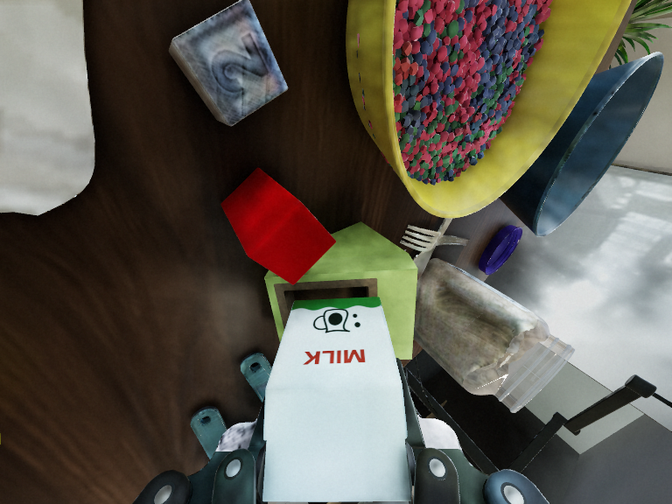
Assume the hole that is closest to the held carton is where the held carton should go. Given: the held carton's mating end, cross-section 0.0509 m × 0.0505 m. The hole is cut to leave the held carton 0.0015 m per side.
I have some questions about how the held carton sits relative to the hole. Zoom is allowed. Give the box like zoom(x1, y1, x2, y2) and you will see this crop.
zoom(180, 174, 510, 504)
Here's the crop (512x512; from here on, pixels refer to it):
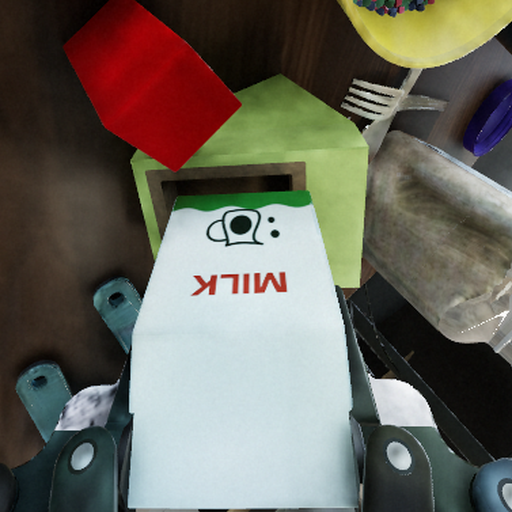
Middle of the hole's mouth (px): (231, 230)
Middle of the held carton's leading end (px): (247, 243)
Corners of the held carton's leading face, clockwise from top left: (176, 194), (309, 188), (309, 285), (194, 289)
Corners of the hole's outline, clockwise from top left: (160, 181), (292, 174), (295, 274), (180, 278)
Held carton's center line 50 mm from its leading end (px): (244, 375)
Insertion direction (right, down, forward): [0.03, -0.40, 0.91]
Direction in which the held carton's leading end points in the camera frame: [0.03, -0.43, 0.90]
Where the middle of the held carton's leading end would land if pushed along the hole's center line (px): (247, 226)
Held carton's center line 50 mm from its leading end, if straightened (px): (244, 372)

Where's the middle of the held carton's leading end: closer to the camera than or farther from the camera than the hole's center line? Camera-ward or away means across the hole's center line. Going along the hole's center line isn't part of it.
Closer

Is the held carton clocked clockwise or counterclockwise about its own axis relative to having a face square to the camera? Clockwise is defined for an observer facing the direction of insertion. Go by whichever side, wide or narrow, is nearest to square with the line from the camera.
Counterclockwise

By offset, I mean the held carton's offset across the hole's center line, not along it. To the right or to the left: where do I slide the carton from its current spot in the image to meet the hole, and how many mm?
To the left, 6.7 mm

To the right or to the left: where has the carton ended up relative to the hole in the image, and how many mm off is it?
To the right, 6.7 mm
